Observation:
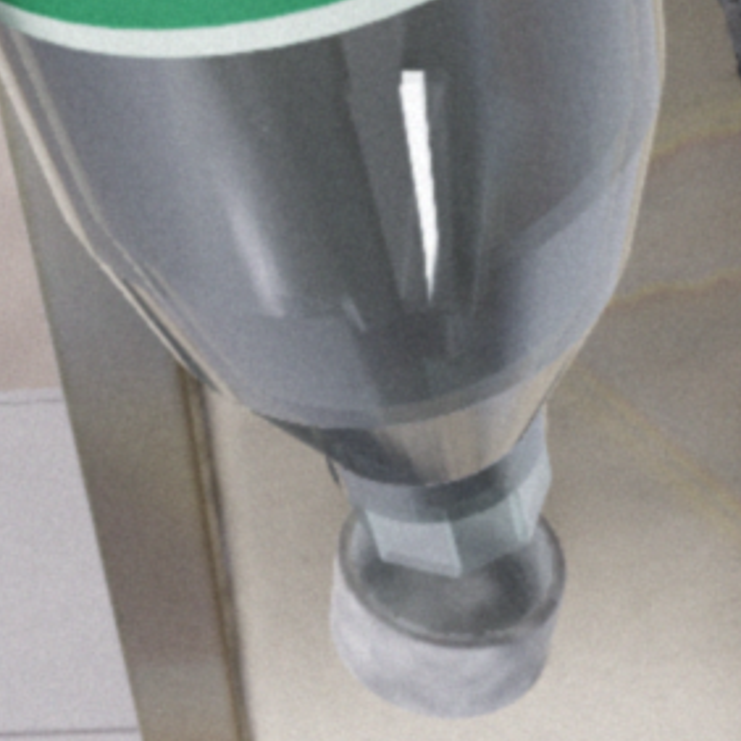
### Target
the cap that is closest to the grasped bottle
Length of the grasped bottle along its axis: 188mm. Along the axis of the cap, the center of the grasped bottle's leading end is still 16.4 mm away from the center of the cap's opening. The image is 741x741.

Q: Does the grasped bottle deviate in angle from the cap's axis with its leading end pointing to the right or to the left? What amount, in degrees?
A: Right, 13°

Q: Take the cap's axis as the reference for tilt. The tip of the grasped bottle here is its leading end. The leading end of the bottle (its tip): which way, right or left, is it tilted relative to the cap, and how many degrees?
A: Right, 13°

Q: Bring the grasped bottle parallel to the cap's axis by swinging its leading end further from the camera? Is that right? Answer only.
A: No

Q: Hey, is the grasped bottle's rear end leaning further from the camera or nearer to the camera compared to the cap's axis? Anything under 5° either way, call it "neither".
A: Nearer

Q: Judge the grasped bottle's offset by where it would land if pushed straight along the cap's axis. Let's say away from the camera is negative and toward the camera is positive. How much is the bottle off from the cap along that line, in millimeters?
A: +4.4 mm

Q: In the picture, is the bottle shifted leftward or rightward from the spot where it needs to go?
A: It's shifted leftward.

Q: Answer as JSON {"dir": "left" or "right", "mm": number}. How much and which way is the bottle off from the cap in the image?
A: {"dir": "left", "mm": 1.5}

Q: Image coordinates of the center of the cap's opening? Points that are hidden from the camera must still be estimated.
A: x=451, y=553

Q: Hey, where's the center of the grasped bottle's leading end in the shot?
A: x=449, y=490

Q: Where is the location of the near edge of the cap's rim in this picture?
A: x=438, y=634

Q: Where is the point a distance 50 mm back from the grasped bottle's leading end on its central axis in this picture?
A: x=372, y=195

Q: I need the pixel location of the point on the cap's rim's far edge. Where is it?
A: x=463, y=479

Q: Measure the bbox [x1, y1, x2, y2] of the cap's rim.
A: [353, 478, 551, 635]

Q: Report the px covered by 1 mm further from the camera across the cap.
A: 6.2

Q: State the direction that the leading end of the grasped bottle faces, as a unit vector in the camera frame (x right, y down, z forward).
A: [0.25, 0.68, 0.69]

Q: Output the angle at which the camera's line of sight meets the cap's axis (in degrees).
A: 40°

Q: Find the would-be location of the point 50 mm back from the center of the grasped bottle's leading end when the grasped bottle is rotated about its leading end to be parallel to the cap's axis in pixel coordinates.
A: x=503, y=151

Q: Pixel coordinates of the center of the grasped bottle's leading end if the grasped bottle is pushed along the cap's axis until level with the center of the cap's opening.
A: x=435, y=578
